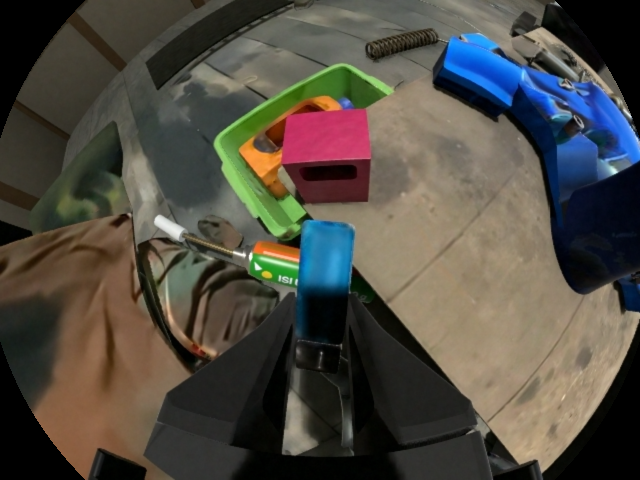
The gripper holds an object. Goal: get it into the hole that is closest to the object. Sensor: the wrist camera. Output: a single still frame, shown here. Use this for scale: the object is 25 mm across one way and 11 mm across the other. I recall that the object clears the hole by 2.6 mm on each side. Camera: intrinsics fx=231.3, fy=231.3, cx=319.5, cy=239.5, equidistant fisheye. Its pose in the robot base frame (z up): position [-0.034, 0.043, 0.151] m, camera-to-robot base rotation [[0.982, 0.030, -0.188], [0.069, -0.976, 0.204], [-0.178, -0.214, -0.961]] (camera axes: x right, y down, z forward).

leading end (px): [329, 221]
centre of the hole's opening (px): [328, 173]
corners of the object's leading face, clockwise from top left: [302, 218], [355, 223], [355, 224], [307, 220]
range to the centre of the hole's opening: 12.4 cm
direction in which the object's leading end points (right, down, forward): [0.09, -1.00, -0.01]
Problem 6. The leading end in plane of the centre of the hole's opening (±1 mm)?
no
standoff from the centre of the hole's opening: 28.1 mm
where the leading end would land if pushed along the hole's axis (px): [330, 170]
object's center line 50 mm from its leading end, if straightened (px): [327, 329]
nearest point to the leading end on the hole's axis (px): [327, 223]
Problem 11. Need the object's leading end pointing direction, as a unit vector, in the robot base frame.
[0.06, 0.98, 0.21]
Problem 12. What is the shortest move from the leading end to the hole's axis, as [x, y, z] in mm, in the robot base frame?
[-1.4, -0.1, -3.5]
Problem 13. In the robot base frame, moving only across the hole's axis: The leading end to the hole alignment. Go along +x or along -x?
-x
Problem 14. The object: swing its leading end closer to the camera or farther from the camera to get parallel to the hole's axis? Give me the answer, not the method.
farther
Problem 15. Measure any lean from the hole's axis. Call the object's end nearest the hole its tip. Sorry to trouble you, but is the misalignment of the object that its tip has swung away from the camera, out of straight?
No
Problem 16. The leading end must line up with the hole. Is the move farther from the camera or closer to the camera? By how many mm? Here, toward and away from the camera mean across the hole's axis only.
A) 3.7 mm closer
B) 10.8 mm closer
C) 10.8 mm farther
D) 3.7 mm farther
D
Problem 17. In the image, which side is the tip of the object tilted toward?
Right
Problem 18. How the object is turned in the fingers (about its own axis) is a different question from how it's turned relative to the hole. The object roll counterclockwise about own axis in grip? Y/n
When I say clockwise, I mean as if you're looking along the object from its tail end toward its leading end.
yes
